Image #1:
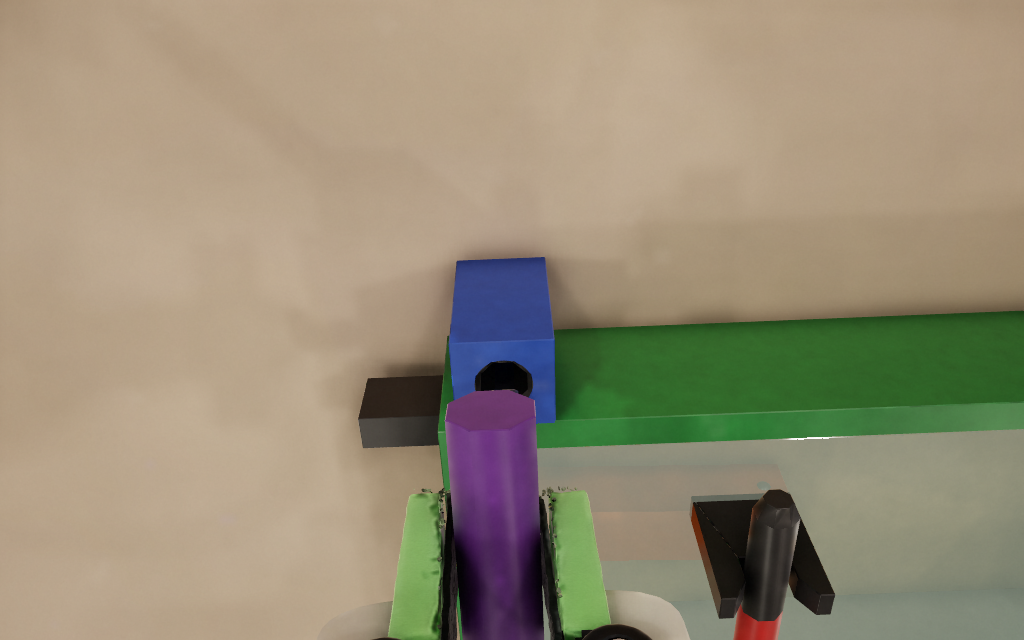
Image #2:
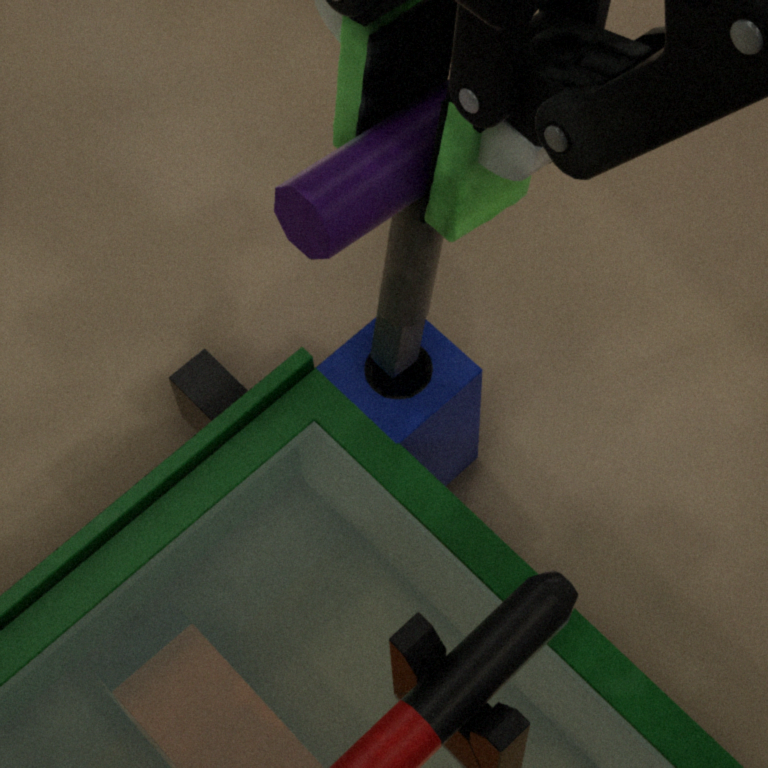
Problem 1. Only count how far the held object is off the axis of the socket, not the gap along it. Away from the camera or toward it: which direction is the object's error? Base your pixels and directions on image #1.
Away from the camera.
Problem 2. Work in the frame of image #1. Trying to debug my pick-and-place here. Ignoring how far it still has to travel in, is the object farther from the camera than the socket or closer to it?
Farther
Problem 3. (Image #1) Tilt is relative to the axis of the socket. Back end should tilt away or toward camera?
away
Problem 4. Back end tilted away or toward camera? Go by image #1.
toward
